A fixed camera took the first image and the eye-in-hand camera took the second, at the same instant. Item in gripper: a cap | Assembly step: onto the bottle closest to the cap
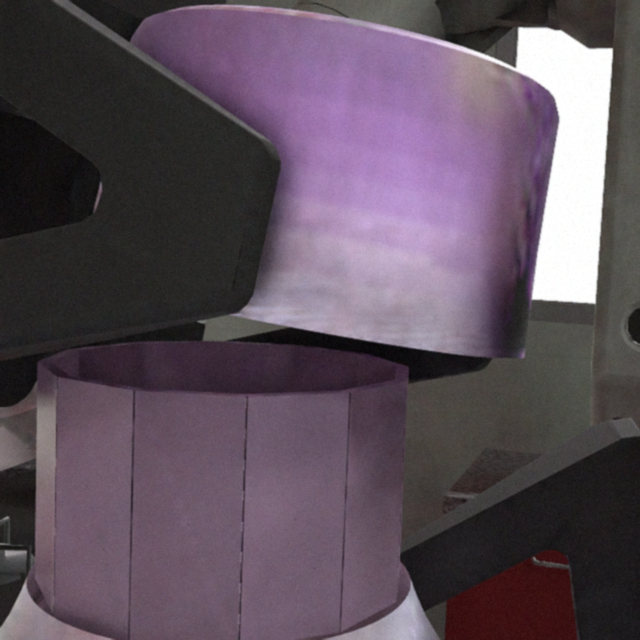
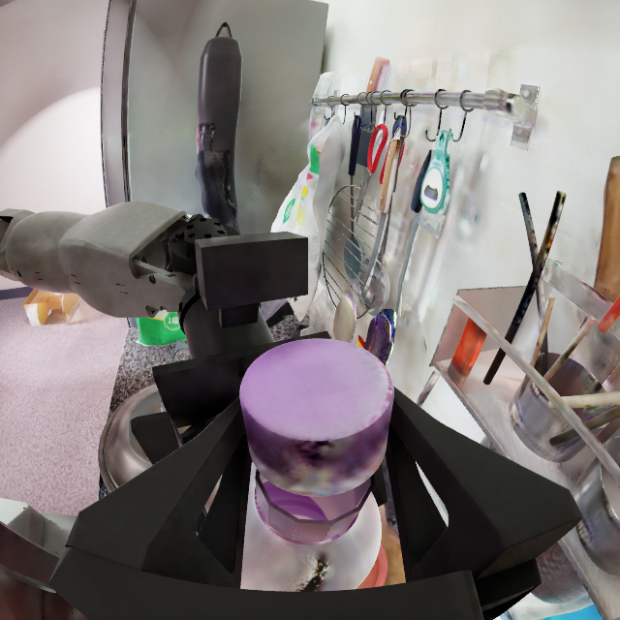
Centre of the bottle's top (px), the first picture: (227, 363)
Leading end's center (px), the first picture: (301, 318)
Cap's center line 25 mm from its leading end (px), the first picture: (343, 93)
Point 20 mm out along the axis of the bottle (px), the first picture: (233, 188)
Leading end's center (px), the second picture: (317, 437)
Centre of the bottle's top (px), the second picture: (316, 469)
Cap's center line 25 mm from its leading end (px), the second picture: (316, 386)
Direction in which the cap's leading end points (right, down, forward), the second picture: [0.03, 0.87, 0.48]
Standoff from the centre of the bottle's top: 6.1 mm
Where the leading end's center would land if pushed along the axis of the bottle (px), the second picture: (315, 445)
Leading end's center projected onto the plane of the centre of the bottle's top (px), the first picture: (299, 373)

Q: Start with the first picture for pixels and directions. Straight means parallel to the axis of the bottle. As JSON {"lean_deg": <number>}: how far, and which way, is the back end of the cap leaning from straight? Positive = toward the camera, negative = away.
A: {"lean_deg": -3}

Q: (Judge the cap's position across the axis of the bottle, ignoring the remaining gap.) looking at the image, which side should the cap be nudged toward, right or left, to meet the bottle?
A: left

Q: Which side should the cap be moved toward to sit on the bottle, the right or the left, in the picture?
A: left

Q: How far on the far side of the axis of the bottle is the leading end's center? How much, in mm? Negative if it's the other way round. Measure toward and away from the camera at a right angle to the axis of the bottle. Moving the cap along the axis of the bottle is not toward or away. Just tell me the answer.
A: -5.8

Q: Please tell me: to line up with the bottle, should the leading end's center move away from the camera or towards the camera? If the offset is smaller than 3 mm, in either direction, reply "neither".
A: Away

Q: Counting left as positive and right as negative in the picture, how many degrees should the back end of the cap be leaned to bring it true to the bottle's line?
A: 8°

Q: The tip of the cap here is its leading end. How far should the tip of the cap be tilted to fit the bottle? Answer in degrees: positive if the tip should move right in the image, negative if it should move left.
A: +8°
